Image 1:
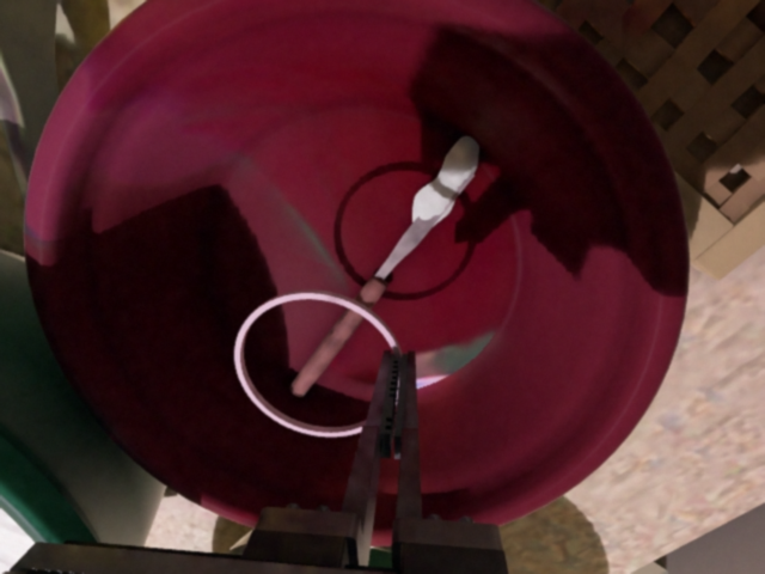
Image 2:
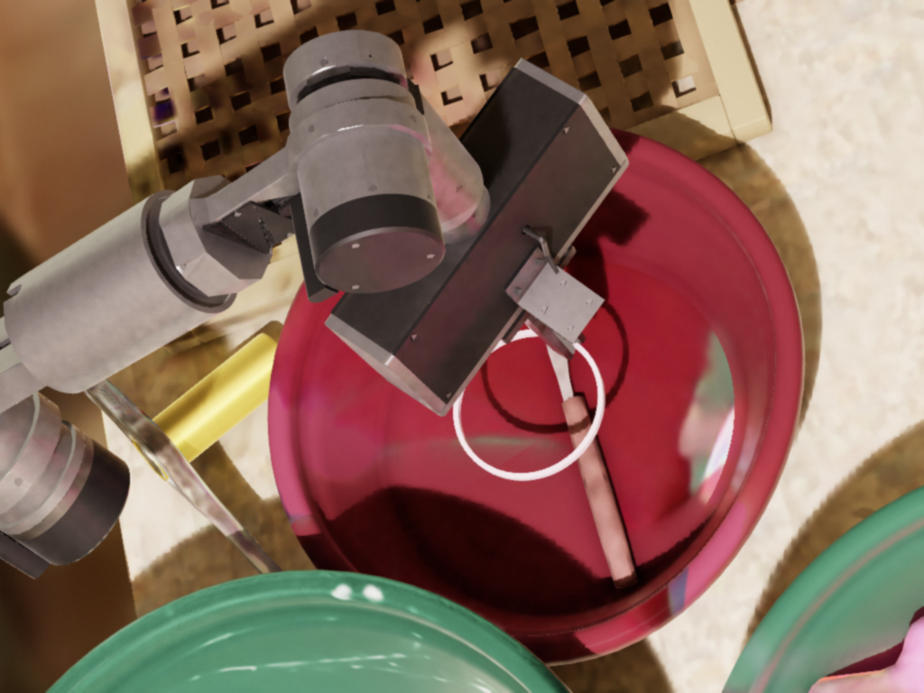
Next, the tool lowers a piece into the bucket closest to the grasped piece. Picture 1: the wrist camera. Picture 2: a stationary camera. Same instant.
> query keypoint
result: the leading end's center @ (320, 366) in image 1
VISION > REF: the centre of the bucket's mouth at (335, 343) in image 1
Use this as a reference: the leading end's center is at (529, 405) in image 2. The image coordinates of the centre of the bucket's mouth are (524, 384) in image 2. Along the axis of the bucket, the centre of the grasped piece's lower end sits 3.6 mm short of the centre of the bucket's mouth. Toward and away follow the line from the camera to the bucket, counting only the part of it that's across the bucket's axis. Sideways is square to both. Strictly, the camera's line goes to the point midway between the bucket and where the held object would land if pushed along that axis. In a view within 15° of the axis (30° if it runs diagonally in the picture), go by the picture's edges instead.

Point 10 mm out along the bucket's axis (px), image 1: (331, 354)
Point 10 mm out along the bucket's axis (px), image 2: (519, 378)
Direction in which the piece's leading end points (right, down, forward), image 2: [0.33, 0.34, 0.88]
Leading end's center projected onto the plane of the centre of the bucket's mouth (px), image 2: (531, 407)
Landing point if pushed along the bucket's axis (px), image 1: (321, 362)
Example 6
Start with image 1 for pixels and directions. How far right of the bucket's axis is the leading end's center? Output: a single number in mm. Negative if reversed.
-3
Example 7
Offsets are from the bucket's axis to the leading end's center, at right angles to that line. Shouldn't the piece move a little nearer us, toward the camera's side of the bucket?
Yes
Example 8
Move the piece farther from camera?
No
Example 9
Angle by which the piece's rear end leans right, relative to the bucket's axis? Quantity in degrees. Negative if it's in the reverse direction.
-1
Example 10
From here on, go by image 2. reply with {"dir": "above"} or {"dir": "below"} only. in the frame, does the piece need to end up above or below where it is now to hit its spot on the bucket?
{"dir": "above"}
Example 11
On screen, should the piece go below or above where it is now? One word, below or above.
above
